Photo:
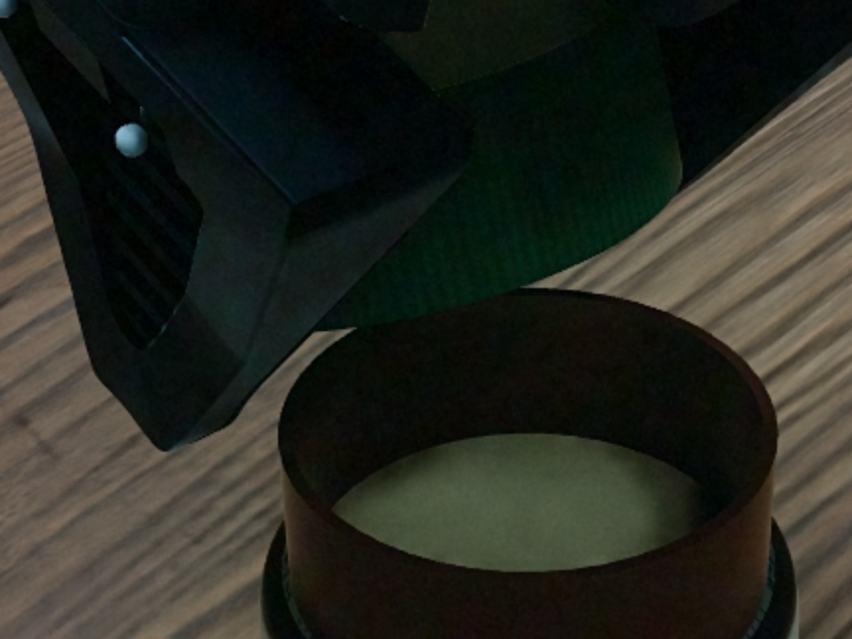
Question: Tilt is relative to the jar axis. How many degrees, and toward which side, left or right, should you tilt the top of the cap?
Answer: 10 degrees, right
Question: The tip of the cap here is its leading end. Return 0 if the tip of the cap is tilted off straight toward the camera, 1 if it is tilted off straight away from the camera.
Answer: 0
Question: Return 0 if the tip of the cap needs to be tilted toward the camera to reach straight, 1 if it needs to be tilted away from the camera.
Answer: 1
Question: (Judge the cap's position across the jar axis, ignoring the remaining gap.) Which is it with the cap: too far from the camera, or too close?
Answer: Too far from the camera, 17 mm.
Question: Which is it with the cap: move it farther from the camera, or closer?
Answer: Move it closer to the camera, 17 mm.
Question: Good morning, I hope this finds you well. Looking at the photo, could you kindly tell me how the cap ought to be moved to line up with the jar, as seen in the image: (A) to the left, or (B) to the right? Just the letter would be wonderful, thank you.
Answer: B
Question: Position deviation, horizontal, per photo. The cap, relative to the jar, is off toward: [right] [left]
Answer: Left
